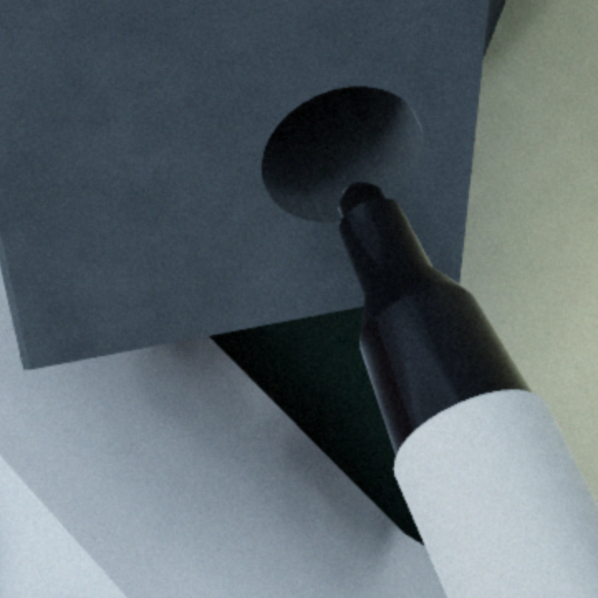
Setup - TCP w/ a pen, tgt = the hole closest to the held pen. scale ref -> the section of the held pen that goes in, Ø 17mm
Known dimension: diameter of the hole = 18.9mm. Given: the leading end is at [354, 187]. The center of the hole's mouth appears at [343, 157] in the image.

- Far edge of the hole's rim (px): [368, 212]
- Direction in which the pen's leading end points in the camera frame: [-0.39, -0.86, 0.33]
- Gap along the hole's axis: 9 mm

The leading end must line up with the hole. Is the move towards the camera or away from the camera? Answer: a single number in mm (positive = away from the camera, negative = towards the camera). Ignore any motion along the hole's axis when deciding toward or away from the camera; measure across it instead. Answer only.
4

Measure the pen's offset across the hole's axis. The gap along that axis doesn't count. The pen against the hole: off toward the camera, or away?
toward the camera

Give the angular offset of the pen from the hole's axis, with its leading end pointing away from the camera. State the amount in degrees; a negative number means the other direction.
-11

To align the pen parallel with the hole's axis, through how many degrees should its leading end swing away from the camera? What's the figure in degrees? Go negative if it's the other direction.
11
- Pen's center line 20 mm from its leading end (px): [423, 336]
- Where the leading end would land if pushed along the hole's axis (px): [331, 135]
